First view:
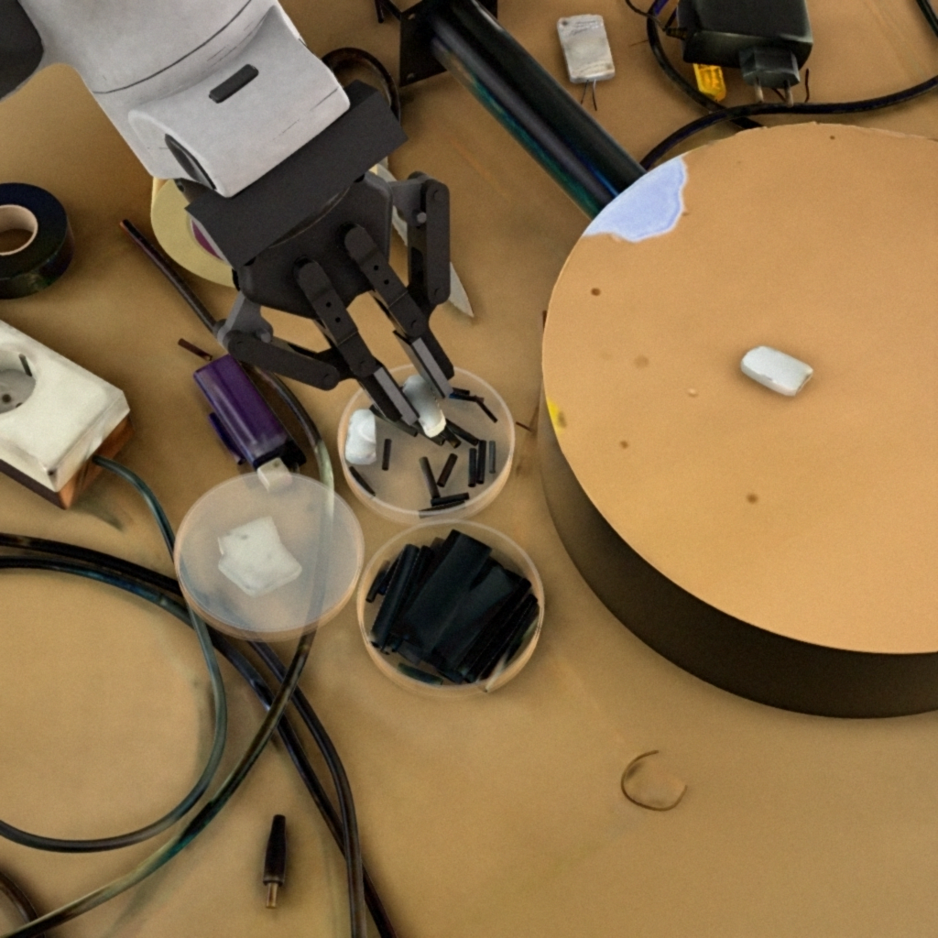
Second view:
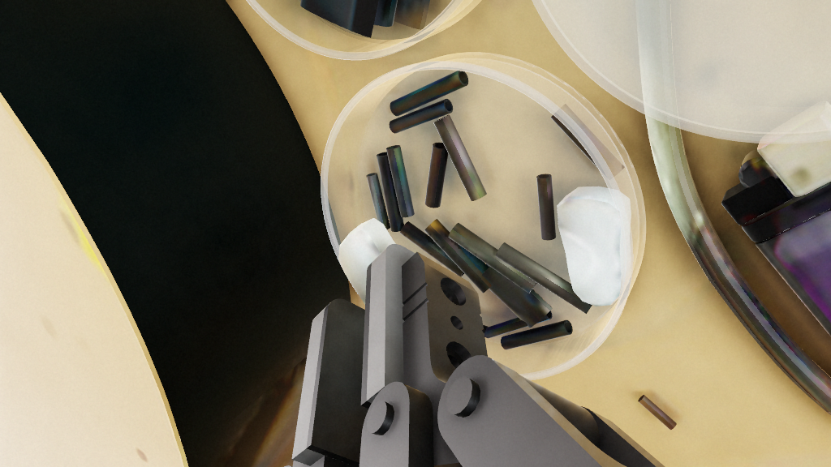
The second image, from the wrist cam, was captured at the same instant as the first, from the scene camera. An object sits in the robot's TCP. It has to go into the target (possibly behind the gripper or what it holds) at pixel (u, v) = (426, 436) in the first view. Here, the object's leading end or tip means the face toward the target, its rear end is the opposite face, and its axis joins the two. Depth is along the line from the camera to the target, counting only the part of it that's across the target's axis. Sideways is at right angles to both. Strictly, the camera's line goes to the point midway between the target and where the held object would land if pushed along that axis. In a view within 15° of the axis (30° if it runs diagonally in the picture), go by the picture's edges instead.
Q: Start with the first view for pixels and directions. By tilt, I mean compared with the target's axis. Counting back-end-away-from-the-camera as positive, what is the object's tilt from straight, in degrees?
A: -3 degrees

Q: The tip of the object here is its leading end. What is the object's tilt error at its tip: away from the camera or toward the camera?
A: The tip is off by 3° away from the camera.

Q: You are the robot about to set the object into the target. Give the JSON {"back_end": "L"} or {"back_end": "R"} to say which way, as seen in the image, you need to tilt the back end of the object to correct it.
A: {"back_end": "R"}
